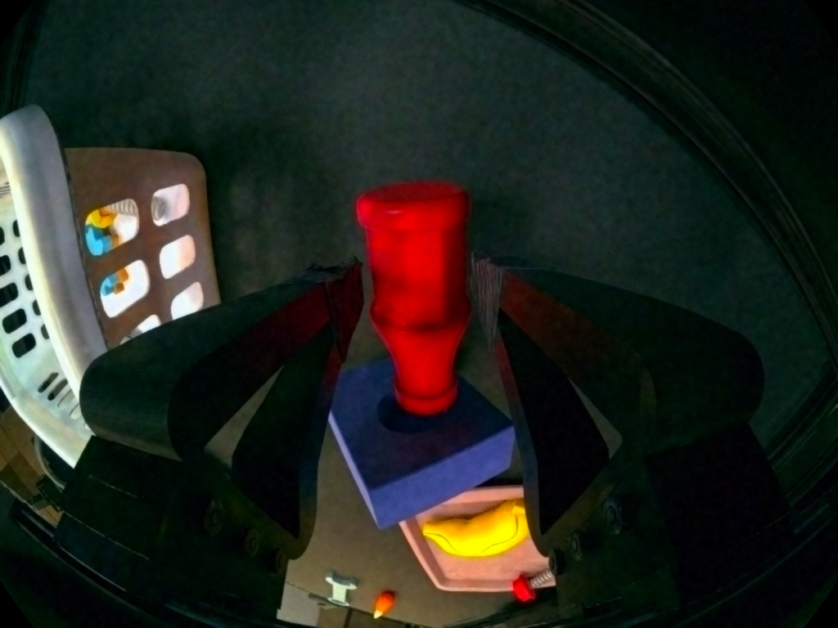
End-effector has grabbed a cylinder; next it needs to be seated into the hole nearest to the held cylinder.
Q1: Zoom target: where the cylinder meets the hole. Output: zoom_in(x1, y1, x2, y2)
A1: zoom_in(220, 160, 530, 470)
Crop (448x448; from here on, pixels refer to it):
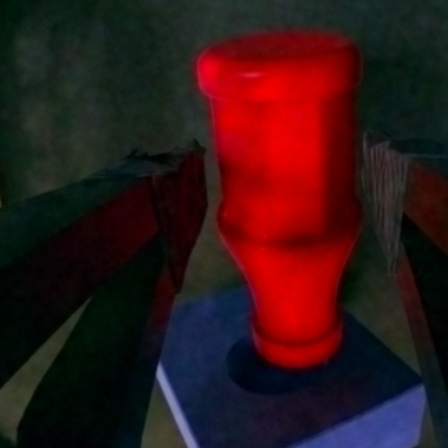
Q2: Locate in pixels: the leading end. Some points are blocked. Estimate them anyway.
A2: (298, 338)
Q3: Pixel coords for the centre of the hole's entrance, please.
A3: (275, 358)
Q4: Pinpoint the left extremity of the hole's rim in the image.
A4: (224, 362)
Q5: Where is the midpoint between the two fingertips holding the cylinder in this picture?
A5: (285, 152)
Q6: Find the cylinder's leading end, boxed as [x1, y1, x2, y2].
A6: [254, 309, 341, 370]
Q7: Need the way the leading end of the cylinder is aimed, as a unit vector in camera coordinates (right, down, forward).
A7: [0.06, 0.86, 0.51]
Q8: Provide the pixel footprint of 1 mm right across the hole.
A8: 3.7
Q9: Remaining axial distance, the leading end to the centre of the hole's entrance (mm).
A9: 6.9 mm
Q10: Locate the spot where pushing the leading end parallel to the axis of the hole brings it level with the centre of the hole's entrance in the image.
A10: (299, 357)
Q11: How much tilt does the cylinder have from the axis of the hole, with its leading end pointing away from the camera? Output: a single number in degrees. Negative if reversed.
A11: 5
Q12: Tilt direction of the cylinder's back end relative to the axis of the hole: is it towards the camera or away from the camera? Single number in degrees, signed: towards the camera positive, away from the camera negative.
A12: 5
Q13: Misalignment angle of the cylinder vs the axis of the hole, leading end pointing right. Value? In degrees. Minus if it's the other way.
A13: 0
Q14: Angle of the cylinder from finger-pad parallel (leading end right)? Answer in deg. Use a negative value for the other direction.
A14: 1
